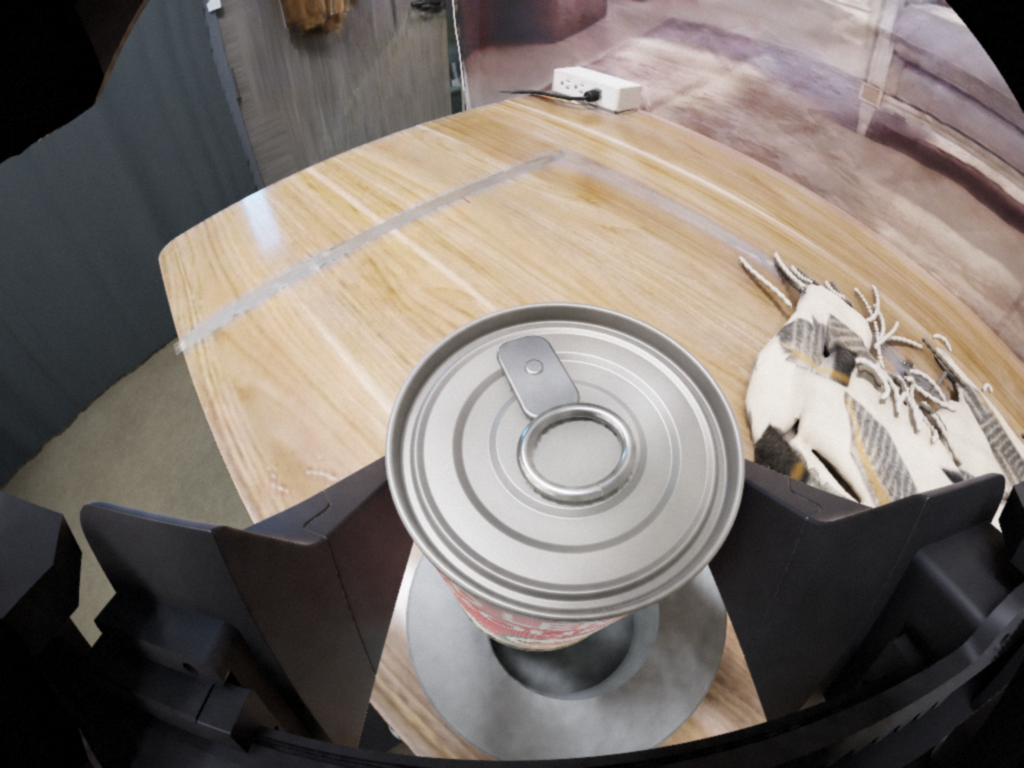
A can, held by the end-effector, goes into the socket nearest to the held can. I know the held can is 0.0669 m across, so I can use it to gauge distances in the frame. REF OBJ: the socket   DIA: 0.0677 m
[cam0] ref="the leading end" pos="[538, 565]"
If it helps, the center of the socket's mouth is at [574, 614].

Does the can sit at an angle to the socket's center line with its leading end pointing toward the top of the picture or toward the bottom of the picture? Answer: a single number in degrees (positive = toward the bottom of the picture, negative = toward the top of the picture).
1
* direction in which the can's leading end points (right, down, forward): [0.00, 0.61, 0.80]
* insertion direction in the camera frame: [-0.01, 0.59, 0.81]
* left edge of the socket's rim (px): [484, 615]
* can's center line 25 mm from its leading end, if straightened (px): [543, 549]
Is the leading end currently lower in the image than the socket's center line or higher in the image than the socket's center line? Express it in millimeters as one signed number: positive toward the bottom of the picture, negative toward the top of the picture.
-19.4
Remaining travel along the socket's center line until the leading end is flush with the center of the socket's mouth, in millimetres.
Can't tell exactly from nearly end-on: about 0 to 10 mm. A side view would help.
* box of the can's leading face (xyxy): [451, 487, 624, 651]
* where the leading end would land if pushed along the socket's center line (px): [538, 567]
